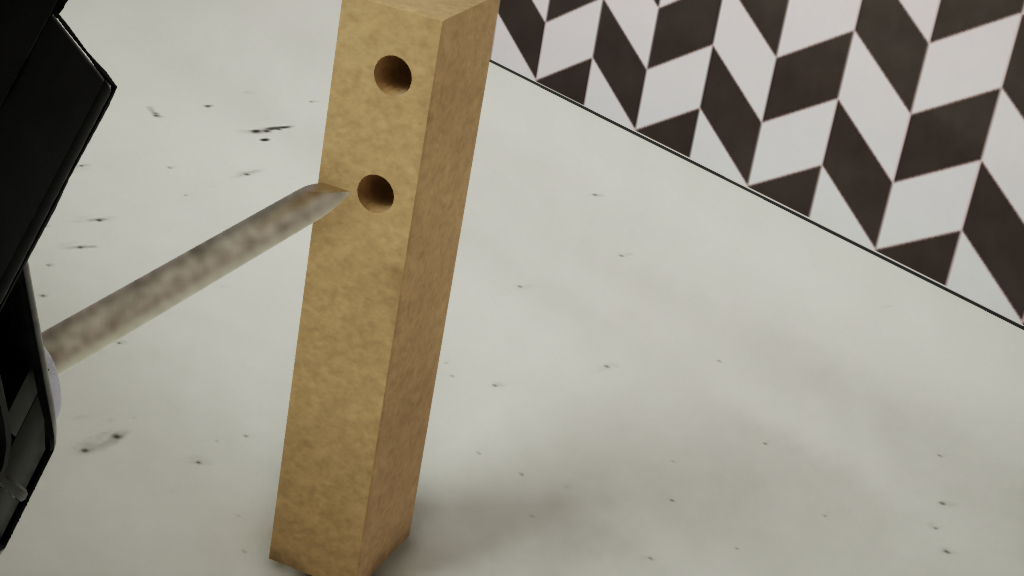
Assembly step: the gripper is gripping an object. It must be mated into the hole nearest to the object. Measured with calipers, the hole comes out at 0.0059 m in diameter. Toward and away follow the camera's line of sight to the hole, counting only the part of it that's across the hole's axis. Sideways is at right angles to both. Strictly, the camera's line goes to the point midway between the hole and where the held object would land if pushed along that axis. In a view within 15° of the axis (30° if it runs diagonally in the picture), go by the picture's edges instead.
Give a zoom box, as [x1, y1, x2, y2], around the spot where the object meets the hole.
[200, 30, 460, 290]
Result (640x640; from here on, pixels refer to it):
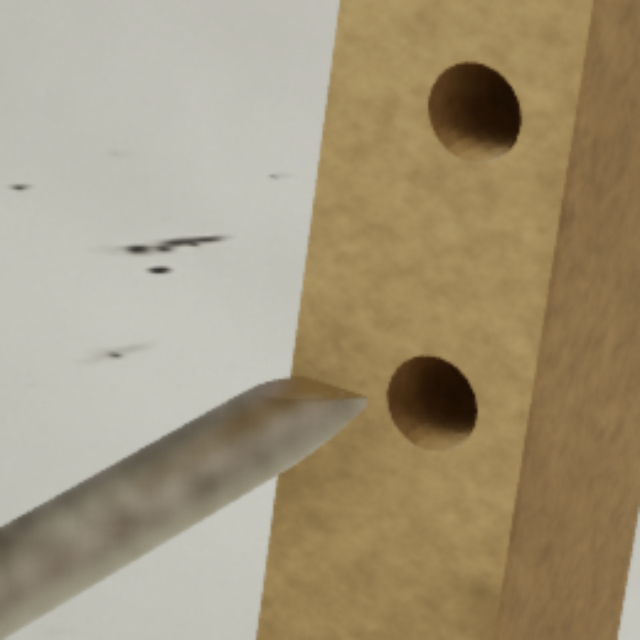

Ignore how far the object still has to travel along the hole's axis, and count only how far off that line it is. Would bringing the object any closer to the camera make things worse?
Yes

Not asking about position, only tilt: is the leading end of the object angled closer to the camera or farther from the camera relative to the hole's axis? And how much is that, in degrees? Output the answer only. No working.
0°

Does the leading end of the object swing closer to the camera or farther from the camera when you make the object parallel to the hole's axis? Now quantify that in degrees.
0°
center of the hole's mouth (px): [432, 403]
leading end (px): [333, 391]
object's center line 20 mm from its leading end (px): [152, 495]
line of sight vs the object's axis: 33°
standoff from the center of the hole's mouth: 13.0 mm
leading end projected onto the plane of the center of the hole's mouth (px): [438, 329]
